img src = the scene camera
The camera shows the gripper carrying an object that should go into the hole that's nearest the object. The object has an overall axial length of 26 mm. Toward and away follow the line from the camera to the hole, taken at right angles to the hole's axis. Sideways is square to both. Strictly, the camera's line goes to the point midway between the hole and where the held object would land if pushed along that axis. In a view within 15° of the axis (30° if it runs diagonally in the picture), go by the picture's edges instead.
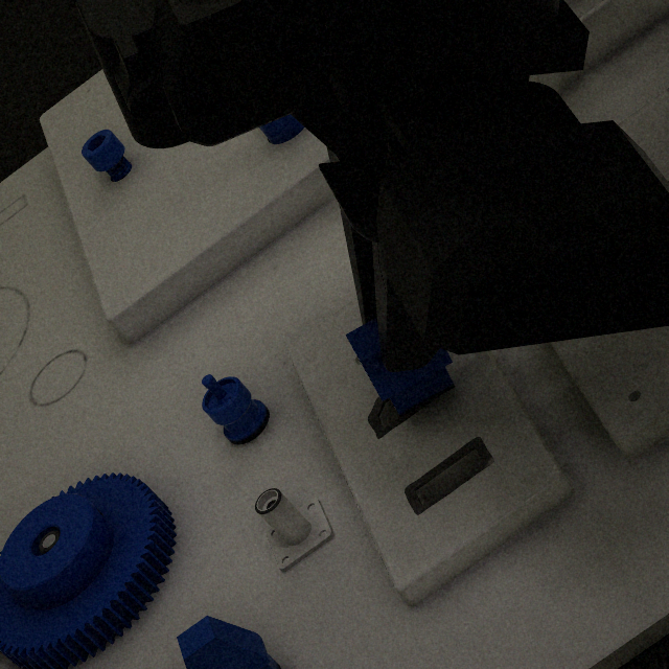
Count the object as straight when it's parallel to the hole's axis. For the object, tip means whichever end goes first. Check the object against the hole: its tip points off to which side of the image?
Left
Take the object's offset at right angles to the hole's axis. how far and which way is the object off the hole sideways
4.4 mm right
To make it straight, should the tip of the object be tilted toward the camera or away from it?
The tip should be tilted 7.8° toward the camera.
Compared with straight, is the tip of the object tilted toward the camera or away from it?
The tip is tilted 7.8° away from the camera.
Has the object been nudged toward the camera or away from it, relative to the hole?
Toward it
